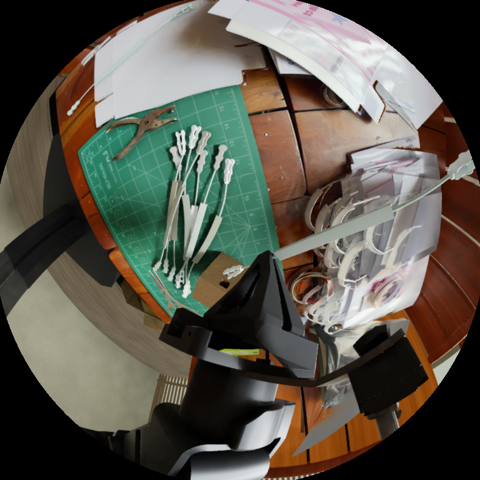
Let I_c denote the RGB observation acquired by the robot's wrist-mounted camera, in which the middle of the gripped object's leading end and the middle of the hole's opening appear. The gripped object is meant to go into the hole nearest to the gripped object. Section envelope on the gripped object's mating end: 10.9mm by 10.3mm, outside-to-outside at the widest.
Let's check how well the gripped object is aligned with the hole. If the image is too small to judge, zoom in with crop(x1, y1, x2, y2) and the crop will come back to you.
crop(160, 230, 260, 330)
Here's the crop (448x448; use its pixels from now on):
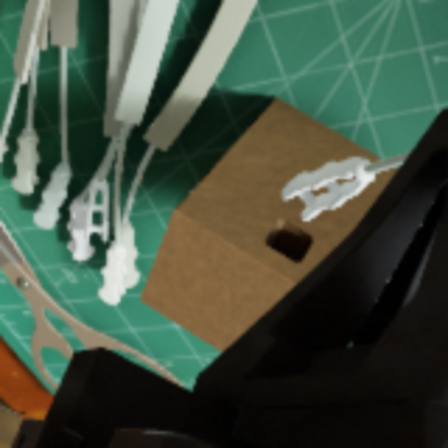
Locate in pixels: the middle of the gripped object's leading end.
(298, 198)
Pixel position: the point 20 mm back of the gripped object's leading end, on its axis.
(338, 183)
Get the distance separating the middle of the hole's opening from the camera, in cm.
22.9 cm
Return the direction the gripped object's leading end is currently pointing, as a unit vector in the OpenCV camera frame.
[-0.56, 0.35, 0.75]
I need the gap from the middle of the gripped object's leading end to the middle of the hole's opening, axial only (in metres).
0.0239
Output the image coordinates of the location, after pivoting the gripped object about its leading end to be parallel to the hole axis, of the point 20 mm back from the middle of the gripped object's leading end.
(326, 147)
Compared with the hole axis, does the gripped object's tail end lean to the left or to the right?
Right
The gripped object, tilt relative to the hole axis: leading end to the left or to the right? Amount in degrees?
21 degrees left
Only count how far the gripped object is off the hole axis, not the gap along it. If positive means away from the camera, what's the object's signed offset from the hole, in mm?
-8.6 mm
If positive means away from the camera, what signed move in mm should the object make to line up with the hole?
+8.6 mm
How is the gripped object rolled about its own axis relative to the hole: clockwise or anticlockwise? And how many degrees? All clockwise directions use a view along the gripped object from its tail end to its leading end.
4 degrees clockwise
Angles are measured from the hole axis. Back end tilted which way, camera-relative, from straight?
Toward the camera.
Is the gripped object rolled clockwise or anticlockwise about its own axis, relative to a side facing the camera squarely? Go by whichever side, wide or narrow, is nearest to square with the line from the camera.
Anticlockwise
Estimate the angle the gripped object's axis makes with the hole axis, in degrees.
30
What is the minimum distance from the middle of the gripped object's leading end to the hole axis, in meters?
0.0093
